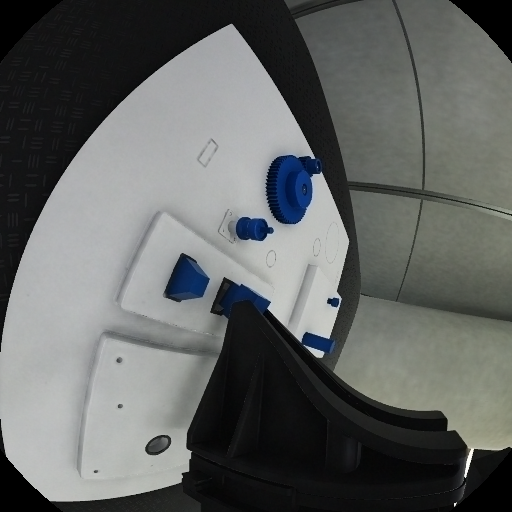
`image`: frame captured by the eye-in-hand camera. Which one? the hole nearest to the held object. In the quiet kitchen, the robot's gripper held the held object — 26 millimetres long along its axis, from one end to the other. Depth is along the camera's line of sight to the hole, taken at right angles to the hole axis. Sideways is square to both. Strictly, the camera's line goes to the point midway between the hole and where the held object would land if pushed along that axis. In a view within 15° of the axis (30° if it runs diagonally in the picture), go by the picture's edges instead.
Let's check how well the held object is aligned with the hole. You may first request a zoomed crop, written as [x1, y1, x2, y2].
[170, 230, 270, 330]
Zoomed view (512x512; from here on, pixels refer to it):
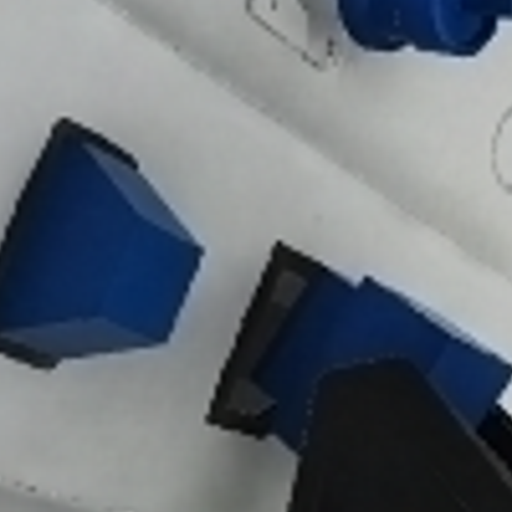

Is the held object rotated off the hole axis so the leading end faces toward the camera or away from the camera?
away

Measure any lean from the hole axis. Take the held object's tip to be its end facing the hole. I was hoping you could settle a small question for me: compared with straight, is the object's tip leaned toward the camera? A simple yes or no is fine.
No

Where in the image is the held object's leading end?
(305, 330)

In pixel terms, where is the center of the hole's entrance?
(280, 347)

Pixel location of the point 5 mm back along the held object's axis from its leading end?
(327, 348)

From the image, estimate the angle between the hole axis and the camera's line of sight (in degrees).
47.4°

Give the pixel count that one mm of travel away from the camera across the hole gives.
5.5

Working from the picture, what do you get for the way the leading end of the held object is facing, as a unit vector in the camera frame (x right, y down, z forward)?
[-0.61, -0.30, 0.73]

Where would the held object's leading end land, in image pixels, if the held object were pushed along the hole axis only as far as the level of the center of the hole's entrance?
(290, 325)

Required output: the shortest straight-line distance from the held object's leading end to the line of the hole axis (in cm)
0.31 cm
